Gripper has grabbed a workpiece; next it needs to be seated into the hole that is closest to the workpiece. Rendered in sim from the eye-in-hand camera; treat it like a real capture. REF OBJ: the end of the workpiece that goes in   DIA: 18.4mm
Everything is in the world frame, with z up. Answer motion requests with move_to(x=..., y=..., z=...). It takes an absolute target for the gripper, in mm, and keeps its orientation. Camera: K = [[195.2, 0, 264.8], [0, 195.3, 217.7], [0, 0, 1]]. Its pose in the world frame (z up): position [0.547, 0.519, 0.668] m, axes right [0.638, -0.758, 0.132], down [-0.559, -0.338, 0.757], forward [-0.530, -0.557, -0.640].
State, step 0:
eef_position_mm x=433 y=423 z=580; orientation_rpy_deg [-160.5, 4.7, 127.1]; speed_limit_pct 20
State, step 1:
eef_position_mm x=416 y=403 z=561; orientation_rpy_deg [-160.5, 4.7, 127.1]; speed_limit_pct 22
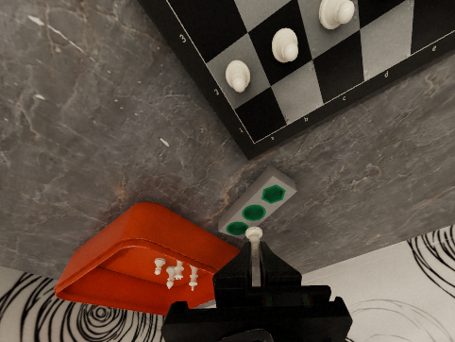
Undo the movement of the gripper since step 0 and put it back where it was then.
move_to(x=433, y=423, z=580)
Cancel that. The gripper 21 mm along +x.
move_to(x=437, y=403, z=561)
